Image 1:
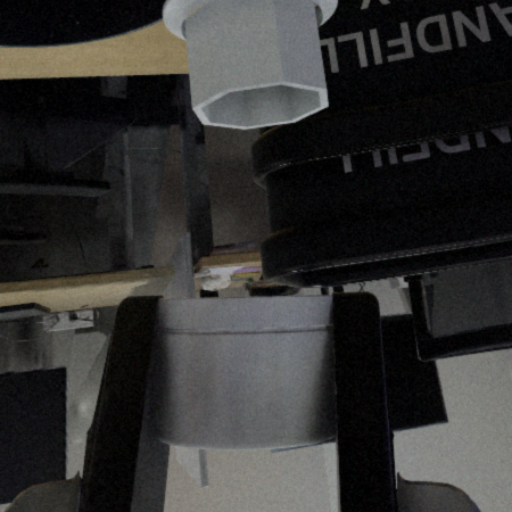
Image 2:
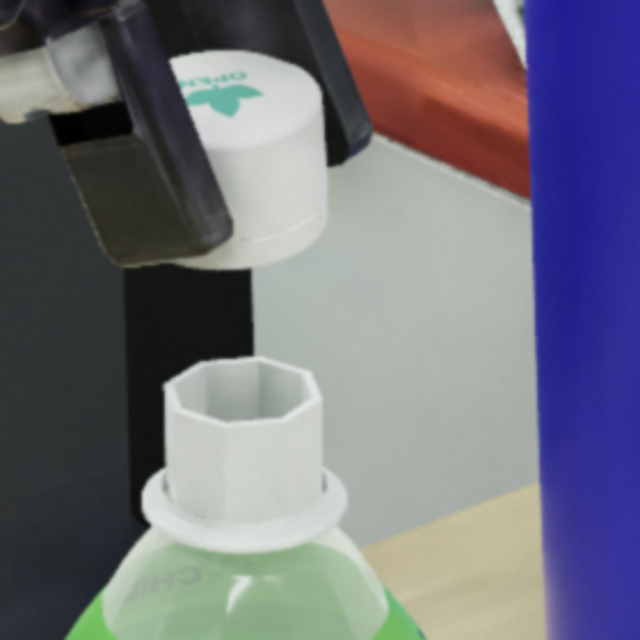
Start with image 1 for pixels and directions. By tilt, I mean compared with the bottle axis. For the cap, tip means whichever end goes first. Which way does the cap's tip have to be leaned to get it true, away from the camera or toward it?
Away
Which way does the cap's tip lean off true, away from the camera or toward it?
Toward
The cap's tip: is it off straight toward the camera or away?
Toward, by 3.7°.
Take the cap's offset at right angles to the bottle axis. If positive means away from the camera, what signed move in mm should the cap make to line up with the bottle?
-2 mm
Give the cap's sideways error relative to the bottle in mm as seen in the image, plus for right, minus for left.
-6 mm
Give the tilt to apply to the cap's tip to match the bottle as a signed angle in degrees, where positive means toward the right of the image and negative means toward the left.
-6.1°
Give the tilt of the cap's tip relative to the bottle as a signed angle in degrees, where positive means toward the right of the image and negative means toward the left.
+6.1°
